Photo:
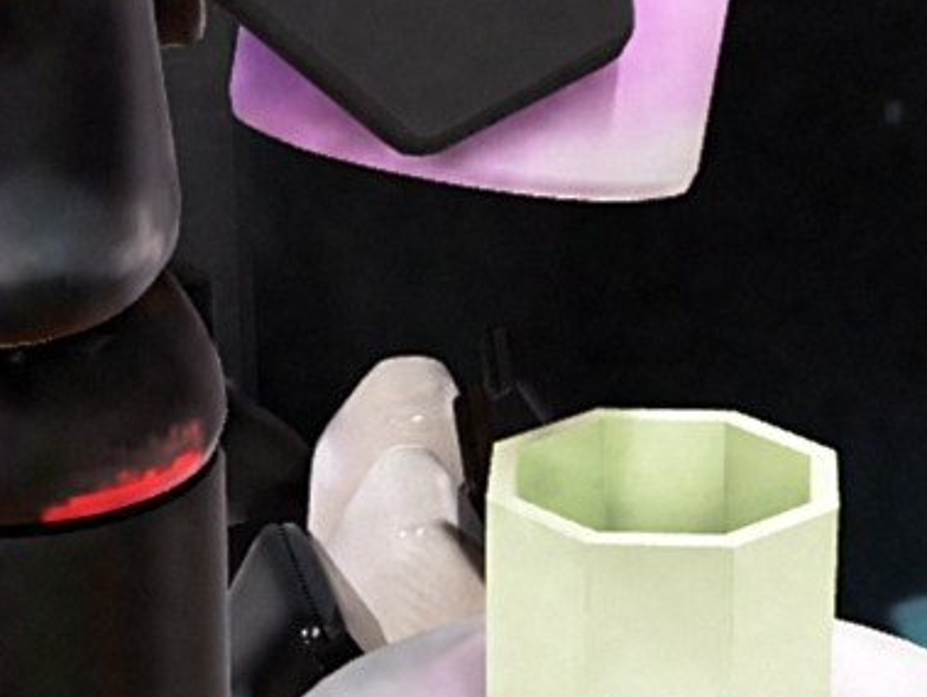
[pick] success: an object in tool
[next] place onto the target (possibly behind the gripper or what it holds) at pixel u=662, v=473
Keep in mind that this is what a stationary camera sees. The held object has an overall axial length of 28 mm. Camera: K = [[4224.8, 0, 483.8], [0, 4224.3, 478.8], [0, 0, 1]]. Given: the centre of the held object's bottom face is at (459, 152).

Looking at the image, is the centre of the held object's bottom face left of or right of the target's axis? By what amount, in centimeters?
left, 1.21 cm
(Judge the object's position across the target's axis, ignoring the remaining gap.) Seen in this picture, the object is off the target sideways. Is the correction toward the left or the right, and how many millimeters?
Toward the right, 12.1 mm
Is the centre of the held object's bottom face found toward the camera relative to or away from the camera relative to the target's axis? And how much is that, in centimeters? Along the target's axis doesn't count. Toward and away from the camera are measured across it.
toward, 0.06 cm
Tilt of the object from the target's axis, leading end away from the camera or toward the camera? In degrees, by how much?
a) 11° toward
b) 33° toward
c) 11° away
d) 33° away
a
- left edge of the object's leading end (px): (226, 112)
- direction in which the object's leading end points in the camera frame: [-0.17, 0.96, 0.21]
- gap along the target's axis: 2.05 cm
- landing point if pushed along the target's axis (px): (461, 476)
